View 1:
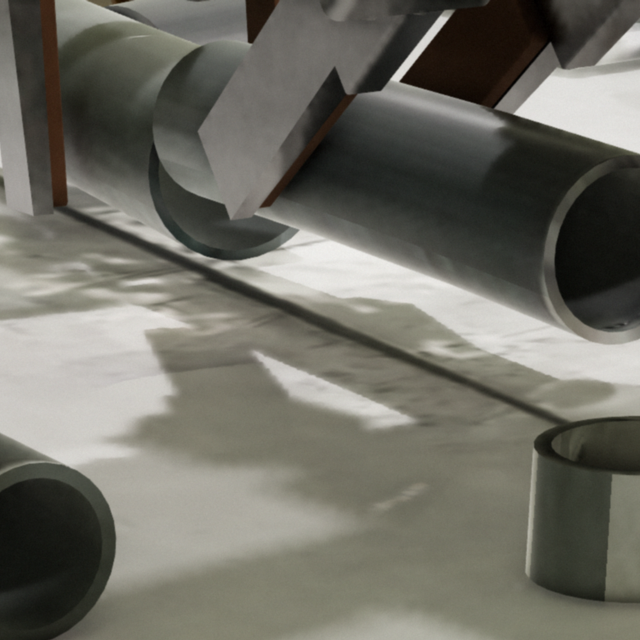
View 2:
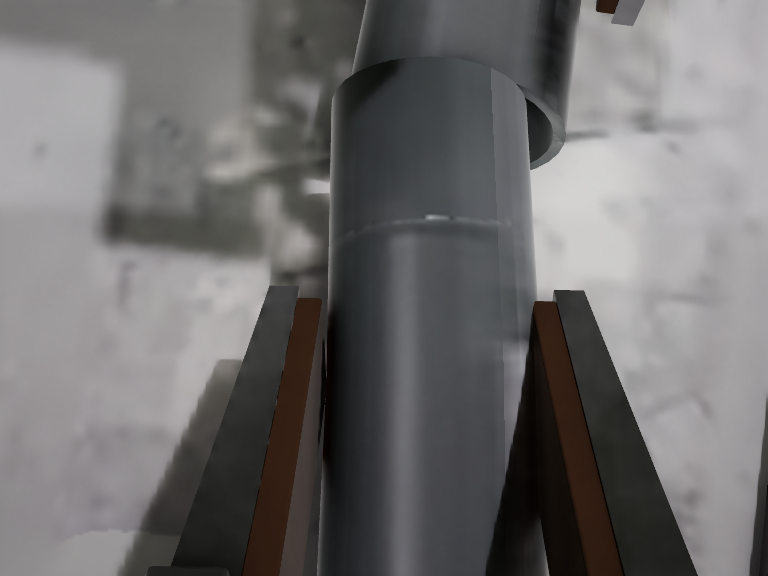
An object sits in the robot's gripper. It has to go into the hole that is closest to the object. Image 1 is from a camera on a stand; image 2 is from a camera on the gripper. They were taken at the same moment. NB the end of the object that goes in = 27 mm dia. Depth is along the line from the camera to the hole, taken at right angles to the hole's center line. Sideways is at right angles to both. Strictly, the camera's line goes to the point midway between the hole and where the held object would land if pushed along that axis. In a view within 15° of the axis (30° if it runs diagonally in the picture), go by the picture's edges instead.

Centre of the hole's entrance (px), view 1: (238, 165)
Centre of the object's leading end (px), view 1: (223, 119)
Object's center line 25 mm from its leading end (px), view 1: (297, 143)
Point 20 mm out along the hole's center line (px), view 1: (282, 188)
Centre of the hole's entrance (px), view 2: (453, 125)
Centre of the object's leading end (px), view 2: (428, 110)
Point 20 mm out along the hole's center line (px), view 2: (434, 250)
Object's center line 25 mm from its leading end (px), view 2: (426, 281)
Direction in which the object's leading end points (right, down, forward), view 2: [0.03, -0.95, 0.31]
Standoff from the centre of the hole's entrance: 2.8 mm
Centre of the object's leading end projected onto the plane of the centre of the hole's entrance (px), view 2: (431, 92)
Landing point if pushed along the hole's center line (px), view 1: (217, 116)
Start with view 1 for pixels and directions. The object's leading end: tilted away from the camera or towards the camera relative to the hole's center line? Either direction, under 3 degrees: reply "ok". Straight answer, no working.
Towards
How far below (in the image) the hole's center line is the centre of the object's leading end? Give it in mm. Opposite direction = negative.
-5.7
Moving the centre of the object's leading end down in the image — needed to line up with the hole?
Yes
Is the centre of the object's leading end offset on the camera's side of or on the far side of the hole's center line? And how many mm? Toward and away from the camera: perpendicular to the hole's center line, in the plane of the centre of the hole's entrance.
7.6 mm to the camera's side
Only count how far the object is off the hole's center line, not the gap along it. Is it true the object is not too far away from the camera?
Yes
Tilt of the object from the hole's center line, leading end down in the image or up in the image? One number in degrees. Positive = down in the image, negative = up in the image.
4
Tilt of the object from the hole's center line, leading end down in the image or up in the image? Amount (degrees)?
4 degrees down
